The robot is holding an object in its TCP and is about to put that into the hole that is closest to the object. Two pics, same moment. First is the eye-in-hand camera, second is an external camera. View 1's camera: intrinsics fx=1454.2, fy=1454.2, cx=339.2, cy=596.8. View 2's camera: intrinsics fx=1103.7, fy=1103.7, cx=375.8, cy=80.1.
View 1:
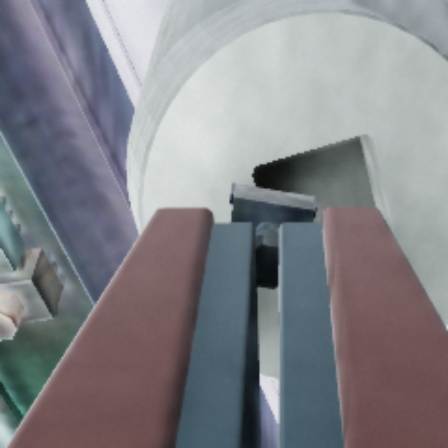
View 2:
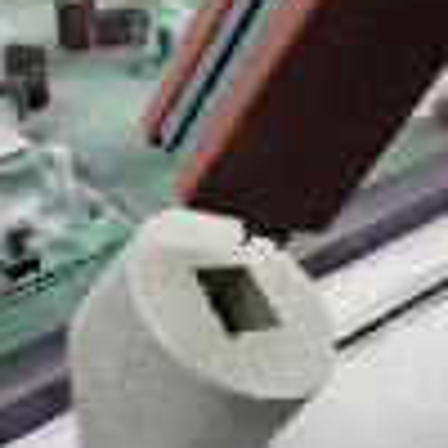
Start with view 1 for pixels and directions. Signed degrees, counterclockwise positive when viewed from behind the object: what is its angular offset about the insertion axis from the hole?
-23
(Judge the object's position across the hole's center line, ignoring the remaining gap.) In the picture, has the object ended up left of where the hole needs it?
Yes
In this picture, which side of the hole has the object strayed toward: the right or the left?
It has strayed toward the left.
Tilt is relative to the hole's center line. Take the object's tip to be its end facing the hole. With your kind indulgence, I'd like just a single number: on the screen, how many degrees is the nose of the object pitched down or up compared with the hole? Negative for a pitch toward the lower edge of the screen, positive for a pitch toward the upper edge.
+4°
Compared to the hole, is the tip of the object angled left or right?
Right.
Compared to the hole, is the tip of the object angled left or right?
Right.
